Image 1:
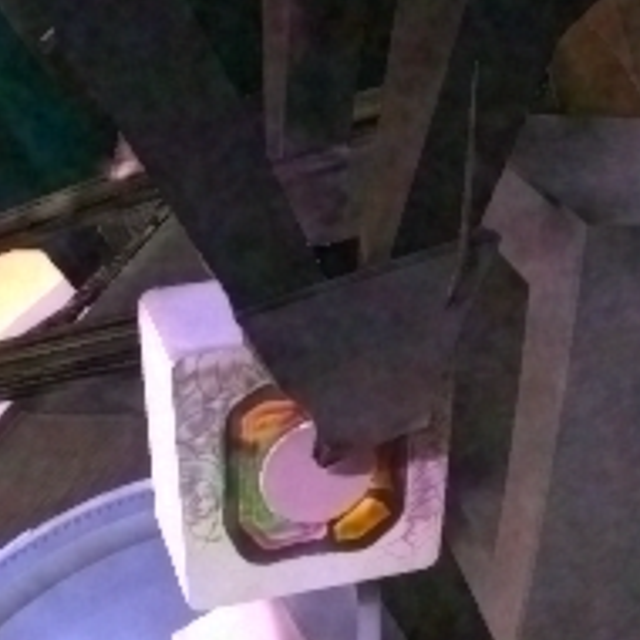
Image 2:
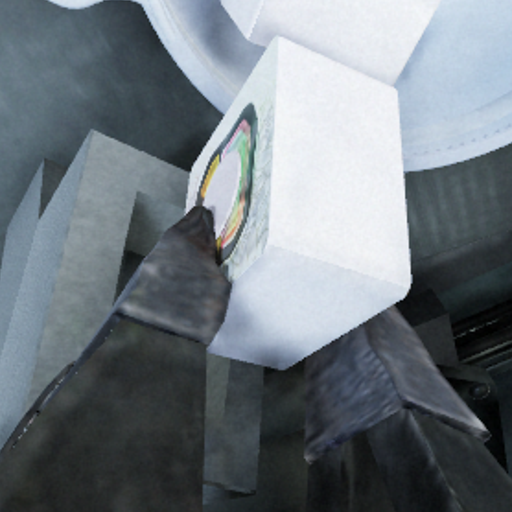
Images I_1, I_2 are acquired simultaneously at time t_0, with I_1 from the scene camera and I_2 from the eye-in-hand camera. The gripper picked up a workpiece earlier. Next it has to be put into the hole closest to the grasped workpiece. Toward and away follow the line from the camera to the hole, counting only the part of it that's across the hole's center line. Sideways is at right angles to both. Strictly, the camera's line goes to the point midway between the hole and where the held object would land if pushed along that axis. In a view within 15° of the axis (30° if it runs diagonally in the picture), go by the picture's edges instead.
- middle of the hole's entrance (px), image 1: [480, 389]
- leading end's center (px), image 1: [417, 413]
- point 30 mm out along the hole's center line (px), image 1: [259, 406]
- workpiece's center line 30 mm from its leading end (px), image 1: [212, 445]
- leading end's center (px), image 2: [232, 267]
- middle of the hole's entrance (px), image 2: [178, 301]
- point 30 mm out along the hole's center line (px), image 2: [267, 231]
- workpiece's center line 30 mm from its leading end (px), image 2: [315, 180]
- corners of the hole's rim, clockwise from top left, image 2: [135, 189], [242, 233], [224, 421], [96, 388]
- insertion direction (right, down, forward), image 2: [-0.51, 0.34, 0.79]
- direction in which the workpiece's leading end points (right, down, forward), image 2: [-0.41, 0.38, 0.83]
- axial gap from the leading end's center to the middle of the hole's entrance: 6.1 mm
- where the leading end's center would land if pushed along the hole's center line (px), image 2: [217, 279]
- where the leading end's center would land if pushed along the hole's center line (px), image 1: [457, 410]
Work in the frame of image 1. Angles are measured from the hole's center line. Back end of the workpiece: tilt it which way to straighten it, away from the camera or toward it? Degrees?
Away from the camera, 5°
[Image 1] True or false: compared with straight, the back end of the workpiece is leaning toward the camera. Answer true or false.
true
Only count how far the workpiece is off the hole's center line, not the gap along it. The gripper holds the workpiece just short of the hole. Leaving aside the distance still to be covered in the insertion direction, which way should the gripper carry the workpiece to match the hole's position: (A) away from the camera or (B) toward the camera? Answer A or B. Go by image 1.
B
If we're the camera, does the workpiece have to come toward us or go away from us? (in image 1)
toward us
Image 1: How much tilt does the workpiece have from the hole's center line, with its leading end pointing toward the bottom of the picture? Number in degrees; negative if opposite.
-4
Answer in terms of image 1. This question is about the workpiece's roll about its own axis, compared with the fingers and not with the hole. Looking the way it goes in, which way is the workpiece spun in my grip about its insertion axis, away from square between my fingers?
Counterclockwise
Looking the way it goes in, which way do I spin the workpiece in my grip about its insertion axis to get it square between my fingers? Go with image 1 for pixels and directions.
Clockwise
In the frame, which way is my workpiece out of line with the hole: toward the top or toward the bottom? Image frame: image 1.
bottom
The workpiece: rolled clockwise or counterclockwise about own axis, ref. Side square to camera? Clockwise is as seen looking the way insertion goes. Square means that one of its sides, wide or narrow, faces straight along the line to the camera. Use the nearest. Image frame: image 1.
clockwise
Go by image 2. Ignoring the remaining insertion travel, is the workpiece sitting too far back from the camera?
Yes.
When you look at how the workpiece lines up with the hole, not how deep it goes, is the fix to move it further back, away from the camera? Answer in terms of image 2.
No
